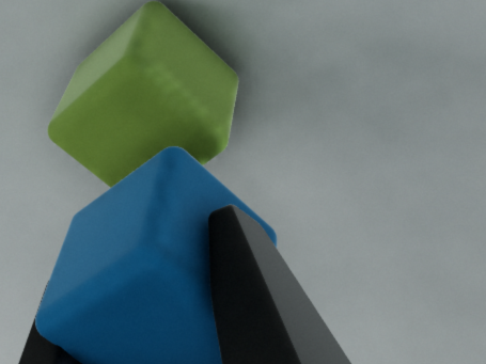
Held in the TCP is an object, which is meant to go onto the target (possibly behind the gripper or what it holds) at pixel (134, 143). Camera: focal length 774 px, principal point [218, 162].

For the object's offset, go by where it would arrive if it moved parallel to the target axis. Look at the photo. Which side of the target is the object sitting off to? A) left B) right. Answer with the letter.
B

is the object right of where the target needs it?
yes

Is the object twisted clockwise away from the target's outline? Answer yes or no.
Yes

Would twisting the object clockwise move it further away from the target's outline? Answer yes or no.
Yes

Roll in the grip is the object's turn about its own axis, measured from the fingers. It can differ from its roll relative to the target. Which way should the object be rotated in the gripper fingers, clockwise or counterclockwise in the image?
Clockwise
